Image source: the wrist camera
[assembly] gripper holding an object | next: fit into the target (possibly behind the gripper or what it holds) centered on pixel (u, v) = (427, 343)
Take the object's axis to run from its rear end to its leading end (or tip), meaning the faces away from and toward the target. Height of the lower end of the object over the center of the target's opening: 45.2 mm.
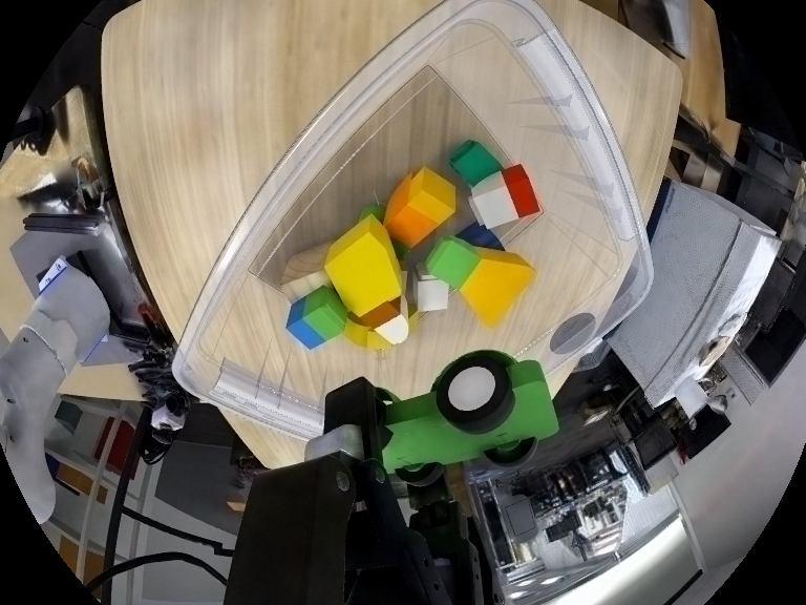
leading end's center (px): [439, 400]
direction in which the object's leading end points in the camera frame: [0.02, -0.64, 0.77]
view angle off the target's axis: 48 degrees
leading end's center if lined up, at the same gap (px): [444, 409]
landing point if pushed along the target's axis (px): [422, 332]
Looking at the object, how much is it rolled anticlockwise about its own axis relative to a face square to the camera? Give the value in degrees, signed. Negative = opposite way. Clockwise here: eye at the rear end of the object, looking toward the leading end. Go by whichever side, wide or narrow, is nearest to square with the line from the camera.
23
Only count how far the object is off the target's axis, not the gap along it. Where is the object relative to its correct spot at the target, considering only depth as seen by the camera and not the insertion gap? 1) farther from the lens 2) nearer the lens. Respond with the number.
2
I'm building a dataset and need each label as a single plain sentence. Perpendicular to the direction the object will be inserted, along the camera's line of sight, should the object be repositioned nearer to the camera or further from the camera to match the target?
It should be repositioned further from the camera.
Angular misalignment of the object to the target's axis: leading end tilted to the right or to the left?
right
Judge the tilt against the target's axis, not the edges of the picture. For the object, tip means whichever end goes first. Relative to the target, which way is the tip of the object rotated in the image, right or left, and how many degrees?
Right, 9 degrees
